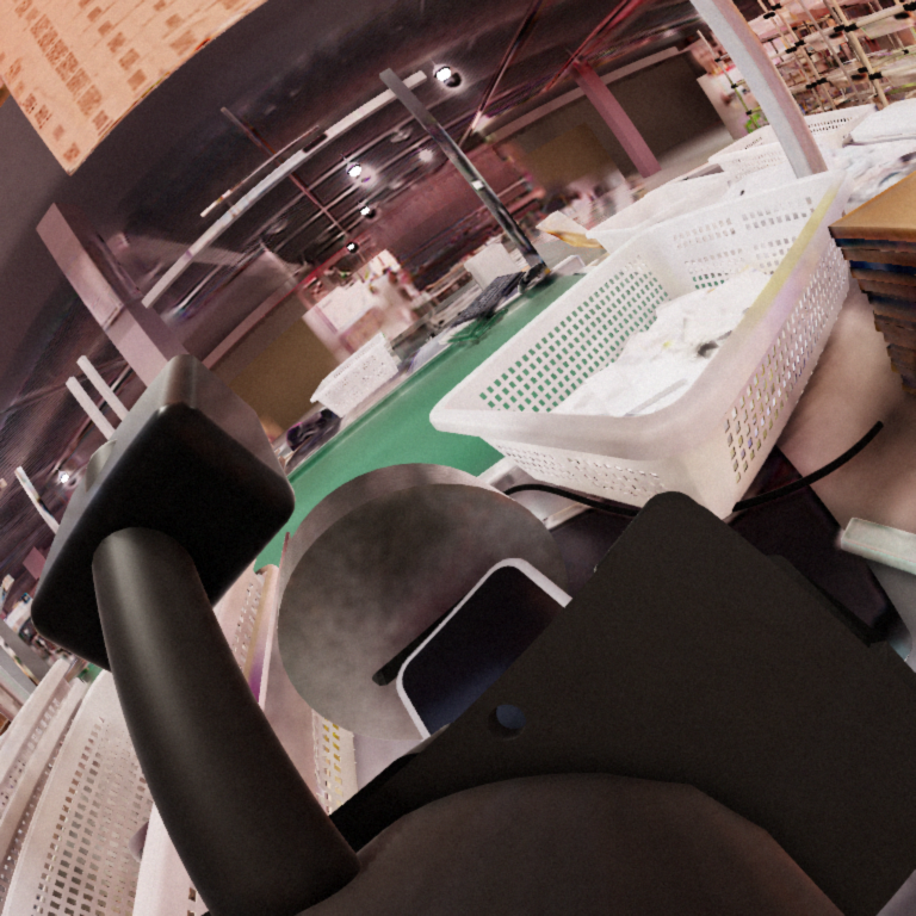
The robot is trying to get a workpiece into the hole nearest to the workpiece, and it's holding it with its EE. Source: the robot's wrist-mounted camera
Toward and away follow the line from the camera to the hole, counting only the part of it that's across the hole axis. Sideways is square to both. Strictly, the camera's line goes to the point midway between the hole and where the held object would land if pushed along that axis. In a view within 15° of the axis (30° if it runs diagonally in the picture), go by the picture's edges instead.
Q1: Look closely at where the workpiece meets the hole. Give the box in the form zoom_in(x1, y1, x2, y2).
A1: zoom_in(300, 430, 660, 790)
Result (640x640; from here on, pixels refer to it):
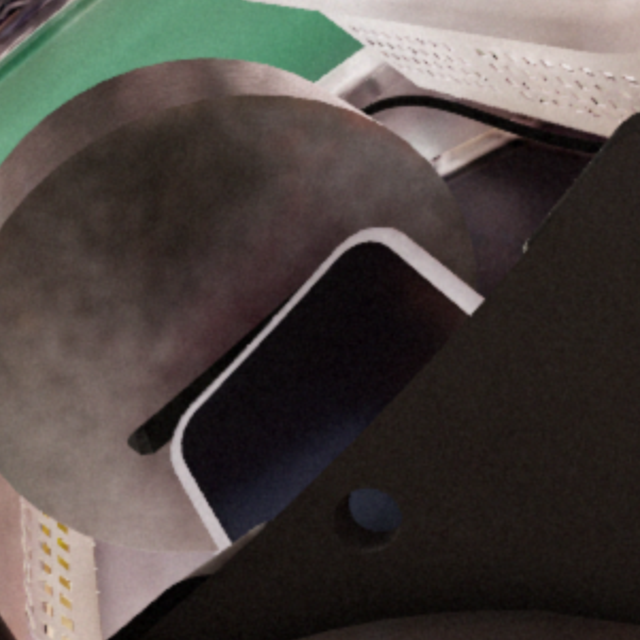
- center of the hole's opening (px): (239, 361)
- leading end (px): (270, 334)
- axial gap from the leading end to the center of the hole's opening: 18 mm
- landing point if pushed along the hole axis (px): (248, 300)
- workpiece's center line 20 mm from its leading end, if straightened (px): (299, 377)
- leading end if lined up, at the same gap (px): (260, 397)
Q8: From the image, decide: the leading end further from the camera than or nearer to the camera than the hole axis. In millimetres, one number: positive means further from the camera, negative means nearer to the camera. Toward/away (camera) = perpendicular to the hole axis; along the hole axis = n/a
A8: -16
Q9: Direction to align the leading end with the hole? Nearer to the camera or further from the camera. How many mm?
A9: 16 mm further
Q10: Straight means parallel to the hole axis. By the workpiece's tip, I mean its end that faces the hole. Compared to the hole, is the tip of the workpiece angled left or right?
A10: Left.
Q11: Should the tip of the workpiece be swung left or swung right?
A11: It should be swung right.
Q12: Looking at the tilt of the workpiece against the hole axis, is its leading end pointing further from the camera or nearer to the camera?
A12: nearer
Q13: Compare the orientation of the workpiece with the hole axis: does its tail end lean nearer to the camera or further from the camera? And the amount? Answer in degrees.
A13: 9° further
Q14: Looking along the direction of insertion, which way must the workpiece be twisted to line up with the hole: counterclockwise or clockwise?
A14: clockwise
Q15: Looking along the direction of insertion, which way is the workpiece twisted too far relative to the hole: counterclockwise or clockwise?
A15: counterclockwise
